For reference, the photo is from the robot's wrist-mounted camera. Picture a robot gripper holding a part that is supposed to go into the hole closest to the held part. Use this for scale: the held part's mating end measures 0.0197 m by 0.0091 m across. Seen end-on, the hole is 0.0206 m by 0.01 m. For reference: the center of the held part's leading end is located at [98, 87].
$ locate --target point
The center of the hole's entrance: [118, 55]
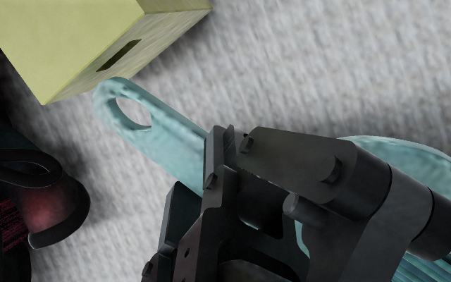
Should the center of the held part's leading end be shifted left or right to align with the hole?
right

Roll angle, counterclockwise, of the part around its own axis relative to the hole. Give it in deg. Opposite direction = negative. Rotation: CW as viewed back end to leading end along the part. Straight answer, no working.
-2

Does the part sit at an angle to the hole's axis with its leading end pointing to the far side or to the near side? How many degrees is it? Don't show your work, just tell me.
far side, 6°

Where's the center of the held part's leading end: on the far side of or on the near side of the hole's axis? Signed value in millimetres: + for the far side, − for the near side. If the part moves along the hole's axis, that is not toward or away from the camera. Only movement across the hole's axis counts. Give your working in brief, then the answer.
Leading end at [98, 87], hole at [118, 55]
Gap along the axis ≈ 4.8 mm
Pushed straight in, it lands at [91, 77]
Its miss has a component of 2.8 px to the far side
Scale that way ≈ 0.57 px/mm
Offset = 2.8 / 0.57 = 4.9 mm
Final answer: 4.9
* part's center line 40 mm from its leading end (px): [181, 146]
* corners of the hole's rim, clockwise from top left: [94, 72], [130, 40], [143, 38], [108, 69]
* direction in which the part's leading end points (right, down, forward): [-0.81, -0.58, 0.02]
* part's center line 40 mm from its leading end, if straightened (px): [157, 170]
